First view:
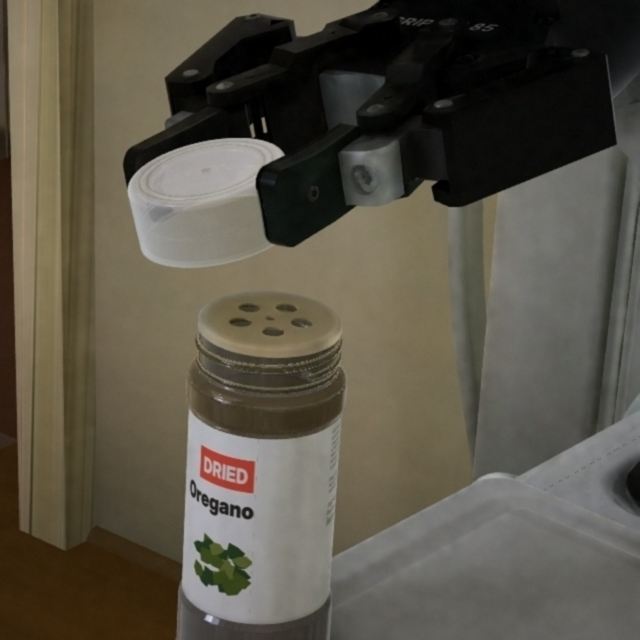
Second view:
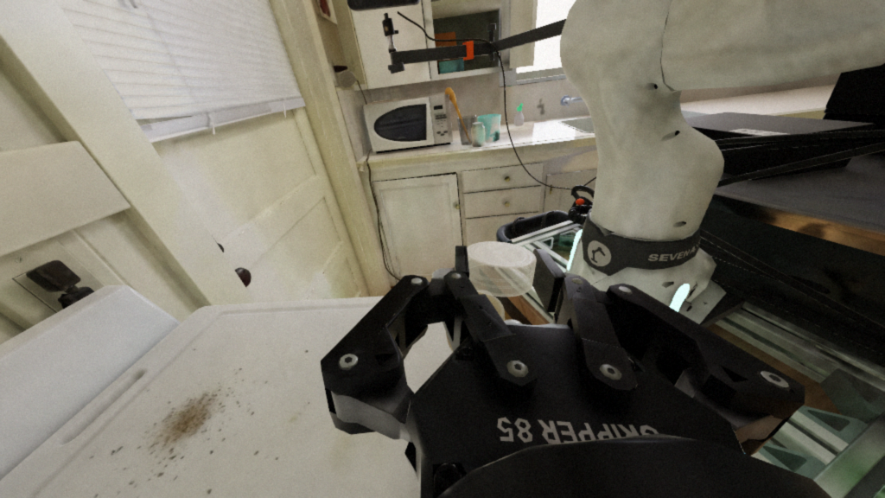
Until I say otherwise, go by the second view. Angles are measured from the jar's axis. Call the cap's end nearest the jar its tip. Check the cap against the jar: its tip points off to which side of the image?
Left
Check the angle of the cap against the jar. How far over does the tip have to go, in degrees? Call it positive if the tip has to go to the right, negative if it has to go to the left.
+8°
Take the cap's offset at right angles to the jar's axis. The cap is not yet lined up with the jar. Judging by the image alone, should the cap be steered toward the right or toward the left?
Toward the left
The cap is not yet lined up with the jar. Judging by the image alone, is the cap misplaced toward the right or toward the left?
Toward the right
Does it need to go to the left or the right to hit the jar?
left
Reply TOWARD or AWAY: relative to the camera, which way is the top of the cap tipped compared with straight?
AWAY
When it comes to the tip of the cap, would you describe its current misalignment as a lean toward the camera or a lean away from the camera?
Toward
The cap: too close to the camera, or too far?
Too far
